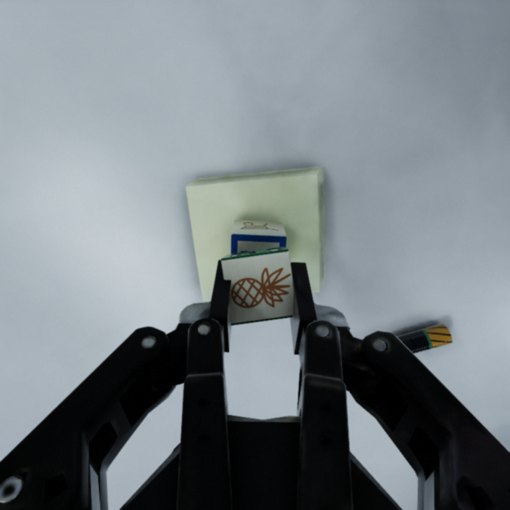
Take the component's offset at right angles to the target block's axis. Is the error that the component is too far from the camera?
Yes
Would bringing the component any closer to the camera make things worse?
No
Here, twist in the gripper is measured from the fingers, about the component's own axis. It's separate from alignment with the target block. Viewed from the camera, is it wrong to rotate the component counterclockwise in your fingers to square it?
Yes
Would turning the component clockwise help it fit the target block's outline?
Yes.
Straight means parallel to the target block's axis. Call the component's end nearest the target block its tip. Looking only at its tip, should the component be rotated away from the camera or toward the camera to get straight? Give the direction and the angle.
Toward the camera, 18.1°
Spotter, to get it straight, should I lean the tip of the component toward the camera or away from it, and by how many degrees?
Toward the camera, 18.1°
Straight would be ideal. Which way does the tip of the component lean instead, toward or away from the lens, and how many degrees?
Away from the lens, 18.1°
